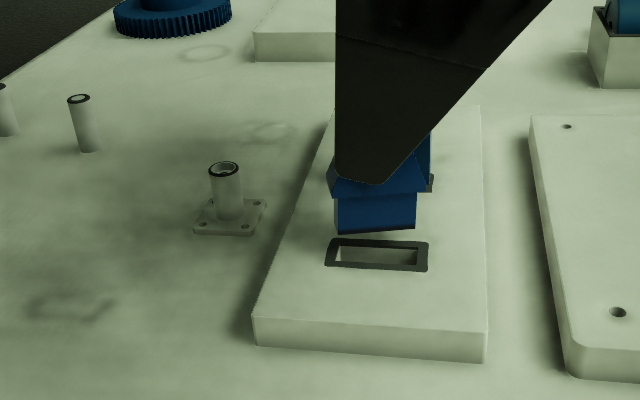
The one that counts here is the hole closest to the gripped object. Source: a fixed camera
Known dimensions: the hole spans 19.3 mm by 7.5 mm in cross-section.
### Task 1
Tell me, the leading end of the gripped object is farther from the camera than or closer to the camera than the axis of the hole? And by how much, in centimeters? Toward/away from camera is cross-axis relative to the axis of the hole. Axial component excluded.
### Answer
Farther, 0.2 cm
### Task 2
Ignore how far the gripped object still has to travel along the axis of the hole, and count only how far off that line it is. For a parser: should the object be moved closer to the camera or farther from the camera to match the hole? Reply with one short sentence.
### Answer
It should be moved closer to the camera.
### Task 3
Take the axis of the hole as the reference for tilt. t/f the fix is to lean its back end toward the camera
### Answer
true
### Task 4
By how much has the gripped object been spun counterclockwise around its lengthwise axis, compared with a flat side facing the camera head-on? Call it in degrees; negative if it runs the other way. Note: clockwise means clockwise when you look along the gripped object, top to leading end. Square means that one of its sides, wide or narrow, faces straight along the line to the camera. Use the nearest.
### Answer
12
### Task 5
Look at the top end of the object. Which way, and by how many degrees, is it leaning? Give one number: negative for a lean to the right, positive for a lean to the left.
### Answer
-2°
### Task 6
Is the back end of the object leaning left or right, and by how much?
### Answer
Right, 2°
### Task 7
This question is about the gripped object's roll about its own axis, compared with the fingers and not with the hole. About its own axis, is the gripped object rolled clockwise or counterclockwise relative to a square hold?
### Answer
Counterclockwise
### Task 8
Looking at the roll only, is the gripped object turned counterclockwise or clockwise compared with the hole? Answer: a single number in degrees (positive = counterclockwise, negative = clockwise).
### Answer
18
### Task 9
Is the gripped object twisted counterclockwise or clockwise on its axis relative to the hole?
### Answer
Counterclockwise
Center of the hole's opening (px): (376, 254)
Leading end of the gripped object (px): (374, 225)
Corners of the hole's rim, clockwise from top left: (339, 243), (418, 247), (416, 265), (334, 260)
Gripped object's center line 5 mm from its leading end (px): (374, 206)
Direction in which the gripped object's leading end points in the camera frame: [0.02, 0.89, 0.47]
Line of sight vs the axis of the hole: 55°
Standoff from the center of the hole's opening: 0.7 cm
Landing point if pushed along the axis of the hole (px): (374, 249)
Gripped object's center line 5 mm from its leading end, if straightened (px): (373, 206)
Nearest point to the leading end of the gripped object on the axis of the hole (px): (376, 229)
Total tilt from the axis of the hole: 4°
